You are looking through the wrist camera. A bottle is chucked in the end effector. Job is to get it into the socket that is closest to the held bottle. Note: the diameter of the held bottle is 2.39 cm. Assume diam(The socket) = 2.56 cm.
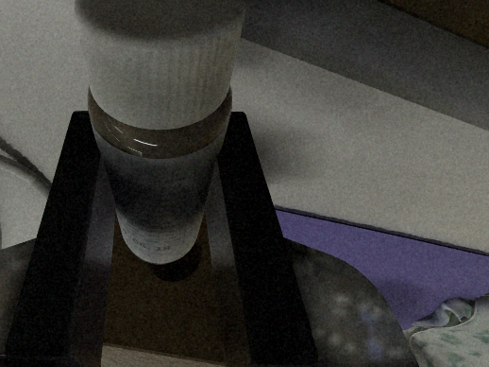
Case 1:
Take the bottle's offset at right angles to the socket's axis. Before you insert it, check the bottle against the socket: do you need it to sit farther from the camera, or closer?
Farther
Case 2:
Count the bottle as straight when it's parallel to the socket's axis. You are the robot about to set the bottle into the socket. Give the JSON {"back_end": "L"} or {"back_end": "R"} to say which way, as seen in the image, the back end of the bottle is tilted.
{"back_end": "R"}
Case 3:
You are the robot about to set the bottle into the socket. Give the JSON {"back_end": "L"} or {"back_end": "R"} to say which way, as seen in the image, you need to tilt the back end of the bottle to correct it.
{"back_end": "L"}
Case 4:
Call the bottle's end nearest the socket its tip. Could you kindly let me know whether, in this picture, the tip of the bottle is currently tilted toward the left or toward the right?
The tip is tilted toward the left.
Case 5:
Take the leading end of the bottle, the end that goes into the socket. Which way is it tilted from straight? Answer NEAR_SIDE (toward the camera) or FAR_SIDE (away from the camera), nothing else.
FAR_SIDE
